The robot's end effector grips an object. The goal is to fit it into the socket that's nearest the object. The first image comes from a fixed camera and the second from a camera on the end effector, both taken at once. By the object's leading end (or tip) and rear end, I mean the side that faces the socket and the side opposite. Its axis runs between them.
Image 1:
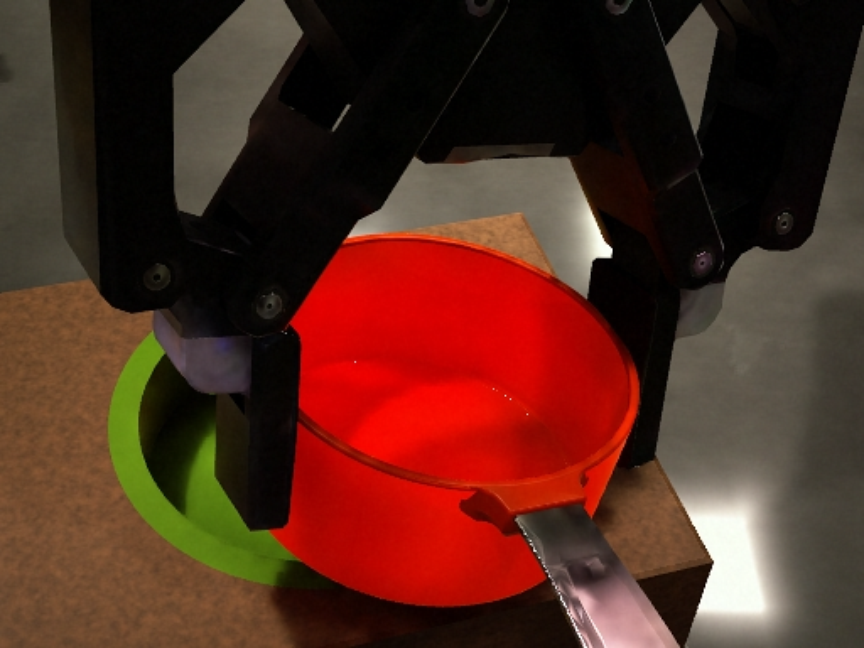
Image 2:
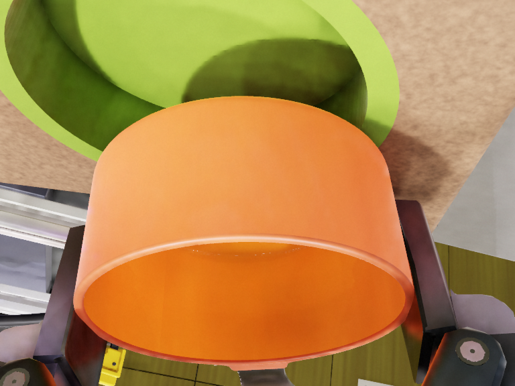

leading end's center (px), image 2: (243, 185)
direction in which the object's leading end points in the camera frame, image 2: [-0.02, -0.85, 0.52]
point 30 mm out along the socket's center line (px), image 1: (321, 311)
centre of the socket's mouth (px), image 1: (319, 413)
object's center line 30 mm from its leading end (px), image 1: (443, 360)
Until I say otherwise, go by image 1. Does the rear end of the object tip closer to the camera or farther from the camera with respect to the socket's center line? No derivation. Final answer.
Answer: farther
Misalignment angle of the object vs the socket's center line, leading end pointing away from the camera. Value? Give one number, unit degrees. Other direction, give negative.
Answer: -7
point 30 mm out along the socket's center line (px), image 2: (158, 221)
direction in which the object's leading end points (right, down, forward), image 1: [-0.19, 0.78, 0.60]
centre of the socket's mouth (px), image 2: (187, 95)
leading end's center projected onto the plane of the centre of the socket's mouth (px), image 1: (412, 495)
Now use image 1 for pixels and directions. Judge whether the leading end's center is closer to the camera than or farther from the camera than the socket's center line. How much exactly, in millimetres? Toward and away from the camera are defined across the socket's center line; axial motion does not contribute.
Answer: closer, 20.9 mm
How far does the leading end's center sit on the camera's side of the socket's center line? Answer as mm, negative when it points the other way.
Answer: 20.9
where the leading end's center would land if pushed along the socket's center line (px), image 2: (246, 163)
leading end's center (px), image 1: (414, 475)
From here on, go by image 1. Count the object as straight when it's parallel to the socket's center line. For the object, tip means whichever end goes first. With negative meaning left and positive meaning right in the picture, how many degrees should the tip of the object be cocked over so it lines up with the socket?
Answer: 7°
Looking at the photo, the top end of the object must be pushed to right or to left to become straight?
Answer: left
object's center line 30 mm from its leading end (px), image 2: (244, 300)
